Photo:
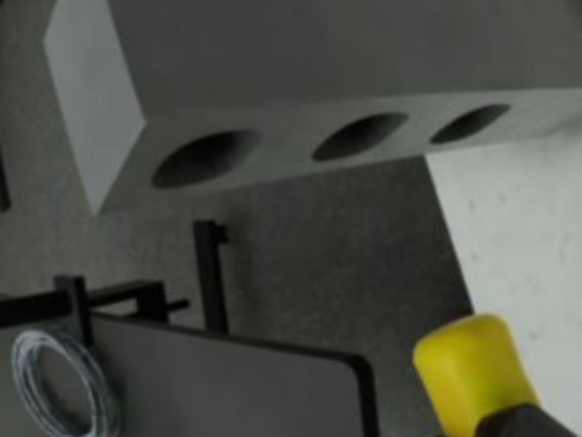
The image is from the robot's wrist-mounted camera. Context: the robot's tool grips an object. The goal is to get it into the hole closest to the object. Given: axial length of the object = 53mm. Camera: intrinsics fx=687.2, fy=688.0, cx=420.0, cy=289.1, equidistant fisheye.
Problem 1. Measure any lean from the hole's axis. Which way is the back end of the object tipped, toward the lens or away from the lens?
Away from the lens
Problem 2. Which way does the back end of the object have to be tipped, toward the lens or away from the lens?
Toward the lens
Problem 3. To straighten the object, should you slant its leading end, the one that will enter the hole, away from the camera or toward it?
away
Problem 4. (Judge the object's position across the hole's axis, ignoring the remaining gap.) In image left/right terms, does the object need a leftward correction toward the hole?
Yes
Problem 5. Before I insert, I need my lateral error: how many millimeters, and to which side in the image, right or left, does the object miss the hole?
0.9 mm, right
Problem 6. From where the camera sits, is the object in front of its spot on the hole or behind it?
in front
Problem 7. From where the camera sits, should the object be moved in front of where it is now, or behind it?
behind
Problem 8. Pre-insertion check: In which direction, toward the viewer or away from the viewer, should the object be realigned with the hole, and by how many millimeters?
Away from the viewer, 3.5 mm
